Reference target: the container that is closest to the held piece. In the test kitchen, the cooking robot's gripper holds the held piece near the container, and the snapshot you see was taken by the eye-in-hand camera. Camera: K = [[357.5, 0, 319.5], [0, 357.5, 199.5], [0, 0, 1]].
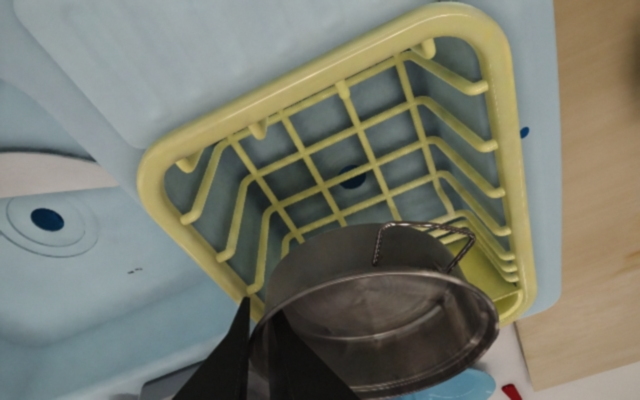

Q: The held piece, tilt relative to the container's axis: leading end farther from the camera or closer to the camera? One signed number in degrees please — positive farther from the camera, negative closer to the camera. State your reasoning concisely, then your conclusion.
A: Leading end at [361, 288]
30 mm back along its center line: [372, 349]
If it were straight, that would be at [375, 346]
The difference has a component of 2.4 px farther from the camera
At about 1.37 px/mm, that's 2.4 / 1.37 = 1.8 mm
Its back end leans asin(1.8 / 30) = 3° that way, so its leading end points closer to the camera
=> -3

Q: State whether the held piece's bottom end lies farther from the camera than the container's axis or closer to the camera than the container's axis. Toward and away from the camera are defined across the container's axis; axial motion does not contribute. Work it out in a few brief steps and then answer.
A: Leading end at [361, 288], container at [375, 261]
Gap along the axis ≈ 5.3 mm
Pushed straight in, it lands at [359, 279]
Its miss has a component of 13.6 px farther from the camera
Scale that way ≈ 1.43 px/mm
Offset = 13.6 / 1.43 = 9.5 mm
=> Farther

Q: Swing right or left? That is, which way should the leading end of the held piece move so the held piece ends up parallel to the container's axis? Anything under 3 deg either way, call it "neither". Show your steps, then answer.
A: Leading end at [361, 288]
30 mm back along its center line: [372, 349]
If it were straight, that would be at [375, 346]
The difference has a component of 3.3 px left
At about 2.47 px/mm, that's 3.3 / 2.47 = 1.3 mm
Its back end leans asin(1.3 / 30) = 2° that way, so its leading end points right
=> neither

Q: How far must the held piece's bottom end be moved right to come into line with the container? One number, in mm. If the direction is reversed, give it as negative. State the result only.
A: 9.5

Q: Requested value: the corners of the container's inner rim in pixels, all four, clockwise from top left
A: [136, 178], [481, 12], [527, 314], [324, 380]

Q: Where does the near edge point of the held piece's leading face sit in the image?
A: [341, 224]

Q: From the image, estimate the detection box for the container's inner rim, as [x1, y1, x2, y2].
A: [136, 12, 527, 380]

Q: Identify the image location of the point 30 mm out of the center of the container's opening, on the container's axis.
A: [392, 316]

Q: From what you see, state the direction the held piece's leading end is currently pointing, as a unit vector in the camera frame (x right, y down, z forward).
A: [-0.06, -0.64, 0.77]

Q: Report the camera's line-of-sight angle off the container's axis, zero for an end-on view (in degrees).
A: 48

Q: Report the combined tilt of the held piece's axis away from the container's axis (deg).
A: 4
